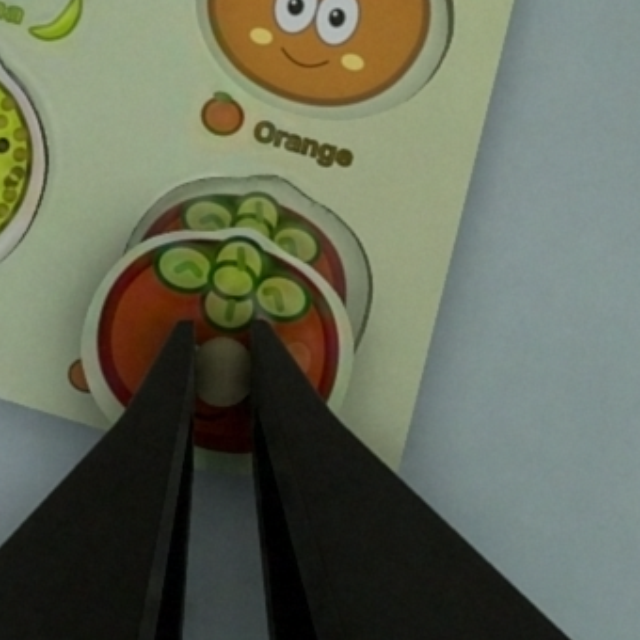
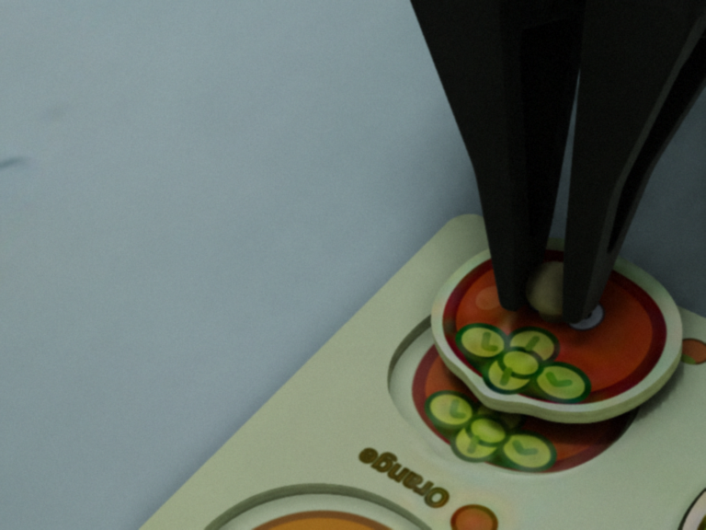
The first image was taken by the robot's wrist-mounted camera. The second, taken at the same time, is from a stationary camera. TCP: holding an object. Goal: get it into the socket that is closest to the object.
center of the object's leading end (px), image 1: (217, 342)
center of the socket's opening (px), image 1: (245, 288)
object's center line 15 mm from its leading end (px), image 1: (217, 359)
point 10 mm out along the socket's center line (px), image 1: (248, 294)
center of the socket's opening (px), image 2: (513, 379)
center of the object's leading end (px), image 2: (555, 333)
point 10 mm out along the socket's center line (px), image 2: (510, 348)
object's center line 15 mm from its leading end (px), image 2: (552, 286)
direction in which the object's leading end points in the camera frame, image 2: [0.13, 0.69, 0.72]
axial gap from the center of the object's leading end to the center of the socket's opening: 5.6 mm
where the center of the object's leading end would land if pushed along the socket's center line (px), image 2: (556, 351)
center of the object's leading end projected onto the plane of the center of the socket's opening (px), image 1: (216, 336)

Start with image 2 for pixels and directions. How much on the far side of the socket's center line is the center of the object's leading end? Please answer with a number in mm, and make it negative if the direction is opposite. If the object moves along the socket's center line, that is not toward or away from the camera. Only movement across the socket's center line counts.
7.0

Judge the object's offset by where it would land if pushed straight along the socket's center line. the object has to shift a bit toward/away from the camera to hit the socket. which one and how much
toward, 7.0 mm

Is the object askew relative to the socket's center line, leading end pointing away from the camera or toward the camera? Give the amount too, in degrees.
away, 1°

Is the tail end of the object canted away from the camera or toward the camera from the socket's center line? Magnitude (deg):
toward, 1°
